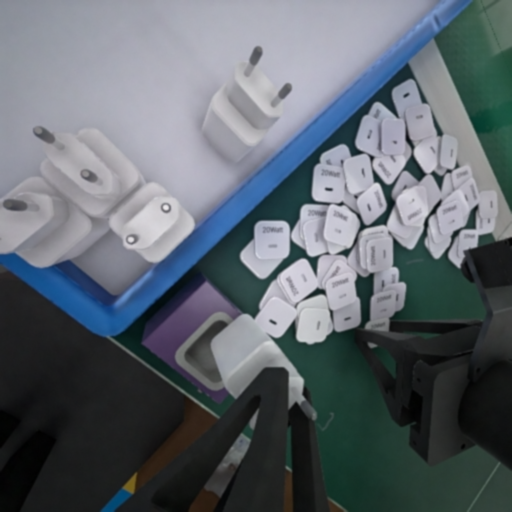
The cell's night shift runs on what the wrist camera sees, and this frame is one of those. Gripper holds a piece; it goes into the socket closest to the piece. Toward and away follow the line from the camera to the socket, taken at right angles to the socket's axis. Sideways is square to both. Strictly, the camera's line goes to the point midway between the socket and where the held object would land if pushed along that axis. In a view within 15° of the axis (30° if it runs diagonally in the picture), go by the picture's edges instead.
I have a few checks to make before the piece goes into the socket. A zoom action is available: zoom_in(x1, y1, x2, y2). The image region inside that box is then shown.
zoom_in(120, 270, 310, 460)
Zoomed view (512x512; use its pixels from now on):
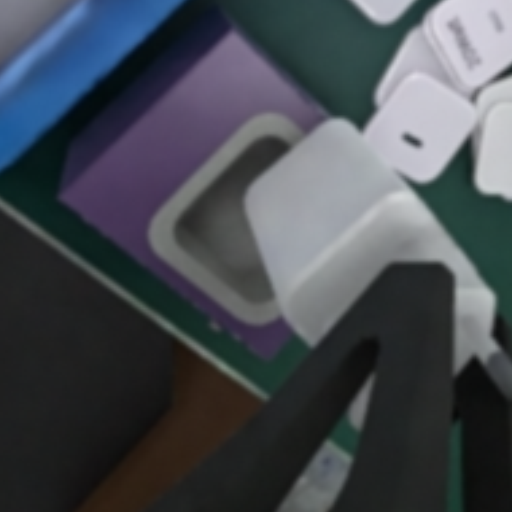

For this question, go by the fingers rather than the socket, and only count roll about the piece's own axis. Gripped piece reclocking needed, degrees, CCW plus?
+7°

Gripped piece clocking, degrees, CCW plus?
-7°

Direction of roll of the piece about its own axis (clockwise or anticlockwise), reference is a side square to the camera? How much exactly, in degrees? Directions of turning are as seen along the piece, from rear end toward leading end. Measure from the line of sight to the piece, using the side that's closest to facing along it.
7° anticlockwise

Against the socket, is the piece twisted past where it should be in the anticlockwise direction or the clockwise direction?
clockwise

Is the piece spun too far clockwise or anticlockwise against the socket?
clockwise

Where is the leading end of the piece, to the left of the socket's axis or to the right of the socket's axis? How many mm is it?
15.8 mm right

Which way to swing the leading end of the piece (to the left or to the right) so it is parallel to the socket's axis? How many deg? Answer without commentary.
0°
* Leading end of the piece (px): (325, 197)
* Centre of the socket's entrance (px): (264, 220)
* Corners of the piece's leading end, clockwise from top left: (233, 197), (339, 107), (409, 196), (312, 284)
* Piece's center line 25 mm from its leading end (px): (356, 247)
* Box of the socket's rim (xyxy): [161, 124, 359, 313]
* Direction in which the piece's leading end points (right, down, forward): [-0.33, -0.12, 0.94]
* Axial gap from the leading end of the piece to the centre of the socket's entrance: 2.0 mm
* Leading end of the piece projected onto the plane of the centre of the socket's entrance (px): (323, 193)
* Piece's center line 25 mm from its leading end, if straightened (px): (356, 247)
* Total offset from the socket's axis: 15.9 mm
